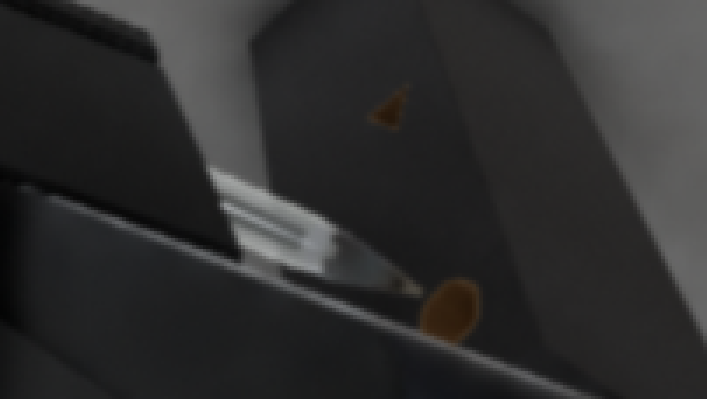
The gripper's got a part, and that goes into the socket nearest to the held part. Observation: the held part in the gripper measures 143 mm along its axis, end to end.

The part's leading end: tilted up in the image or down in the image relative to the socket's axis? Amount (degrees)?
up, 10°

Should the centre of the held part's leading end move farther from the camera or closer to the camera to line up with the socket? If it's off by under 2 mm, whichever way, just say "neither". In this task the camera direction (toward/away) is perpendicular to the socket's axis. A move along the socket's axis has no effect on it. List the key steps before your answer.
Leading end at (420, 292), socket at (449, 313)
Gap along the axis ≈ 2.2 mm
Pushed straight in, it lands at (432, 300)
Its miss has a component of 21.4 px farther from the camera
Scale that way ≈ 5.09 px/mm
Offset = 21.4 / 5.09 = 4.2 mm
Answer: closer

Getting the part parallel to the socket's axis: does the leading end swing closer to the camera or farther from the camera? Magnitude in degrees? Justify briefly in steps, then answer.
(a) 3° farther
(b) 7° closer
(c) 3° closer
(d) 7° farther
If it were straight, the part would be seen about 55° from end-on
It's seen about 62° from end-on
Its tail end leans 62 - 55 = 7° farther from the camera, so its leading end points closer to the camera
Answer: d

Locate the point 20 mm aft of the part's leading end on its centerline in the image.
(282, 231)

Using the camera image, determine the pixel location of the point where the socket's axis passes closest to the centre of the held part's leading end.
(437, 305)
